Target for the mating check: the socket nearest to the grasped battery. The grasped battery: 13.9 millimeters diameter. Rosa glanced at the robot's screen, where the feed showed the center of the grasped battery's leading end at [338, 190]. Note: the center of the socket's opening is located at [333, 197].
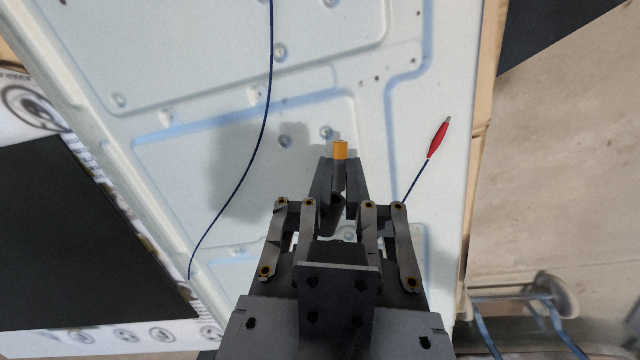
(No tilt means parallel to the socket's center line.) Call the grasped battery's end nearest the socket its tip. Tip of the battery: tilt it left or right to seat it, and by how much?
Left by 16°

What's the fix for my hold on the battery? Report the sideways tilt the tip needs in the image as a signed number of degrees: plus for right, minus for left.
-16°

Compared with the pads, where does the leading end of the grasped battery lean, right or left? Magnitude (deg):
0°

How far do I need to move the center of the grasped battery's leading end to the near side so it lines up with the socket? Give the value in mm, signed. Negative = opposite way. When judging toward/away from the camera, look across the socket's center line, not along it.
10.9

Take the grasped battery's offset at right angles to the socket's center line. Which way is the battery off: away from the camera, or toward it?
away

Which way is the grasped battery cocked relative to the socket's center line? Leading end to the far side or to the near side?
Near side

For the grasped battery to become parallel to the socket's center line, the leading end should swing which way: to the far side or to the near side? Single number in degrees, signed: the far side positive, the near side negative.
4
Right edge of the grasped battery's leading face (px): [345, 190]
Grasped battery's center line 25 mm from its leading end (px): [339, 166]
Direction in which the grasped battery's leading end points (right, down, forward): [-0.01, 0.95, 0.32]
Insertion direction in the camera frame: [-0.26, 0.86, 0.43]
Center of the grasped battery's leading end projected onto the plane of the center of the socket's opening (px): [337, 193]
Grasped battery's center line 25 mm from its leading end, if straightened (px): [346, 168]
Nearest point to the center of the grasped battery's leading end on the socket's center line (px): [334, 194]
